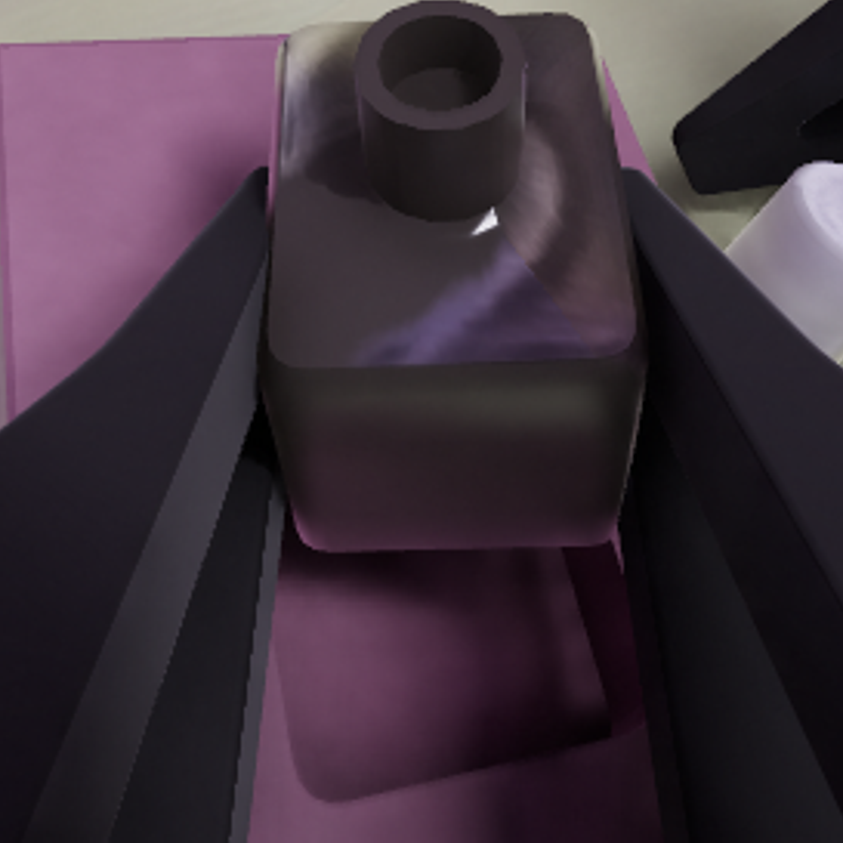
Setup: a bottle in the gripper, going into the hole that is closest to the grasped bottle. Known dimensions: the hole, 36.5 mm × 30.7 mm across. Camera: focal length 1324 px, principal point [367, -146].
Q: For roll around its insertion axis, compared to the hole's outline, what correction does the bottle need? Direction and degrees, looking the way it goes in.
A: Counterclockwise 14°

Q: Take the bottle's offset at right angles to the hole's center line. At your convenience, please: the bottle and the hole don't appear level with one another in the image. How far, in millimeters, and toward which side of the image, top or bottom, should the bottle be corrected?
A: Toward the bottom, 10.8 mm

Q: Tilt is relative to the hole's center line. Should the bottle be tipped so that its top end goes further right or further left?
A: right

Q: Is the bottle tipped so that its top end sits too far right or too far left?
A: left

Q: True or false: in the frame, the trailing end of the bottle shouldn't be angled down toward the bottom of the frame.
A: False

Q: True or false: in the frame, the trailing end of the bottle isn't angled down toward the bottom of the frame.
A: True
